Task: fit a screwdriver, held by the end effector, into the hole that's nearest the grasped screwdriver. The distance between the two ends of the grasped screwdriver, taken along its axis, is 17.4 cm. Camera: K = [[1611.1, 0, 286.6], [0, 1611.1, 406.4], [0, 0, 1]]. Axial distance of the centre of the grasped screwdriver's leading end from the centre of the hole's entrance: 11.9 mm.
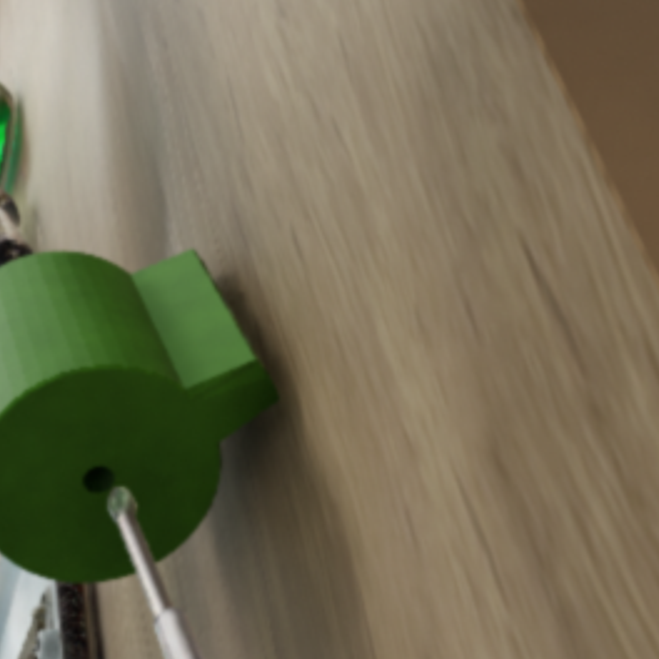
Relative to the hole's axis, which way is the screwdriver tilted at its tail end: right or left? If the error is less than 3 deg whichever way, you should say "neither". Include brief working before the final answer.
Leading end at (118, 495)
30 mm back along its center line: (163, 610)
If it were straight, that would be at (159, 609)
The difference has a component of 3.2 px right
At about 7.33 px/mm, that's 3.2 / 7.33 = 0.4 mm
Its tail end leans asin(0.4 / 30) = 1° that way, so its leading end points left
Answer: neither

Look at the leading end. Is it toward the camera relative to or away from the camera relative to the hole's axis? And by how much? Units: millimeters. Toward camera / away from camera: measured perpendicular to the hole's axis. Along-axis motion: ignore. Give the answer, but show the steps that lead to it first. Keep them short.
Leading end at (118, 495), hole at (98, 479)
Gap along the axis ≈ 11.9 mm
Pushed straight in, it lands at (104, 455)
Its miss has a component of 20.7 px toward the camera
Scale that way ≈ 5.28 px/mm
Offset = 20.7 / 5.28 = 3.9 mm
Answer: 3.9 mm toward

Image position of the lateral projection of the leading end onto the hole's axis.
(112, 519)

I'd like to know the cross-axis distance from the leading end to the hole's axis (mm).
4.4
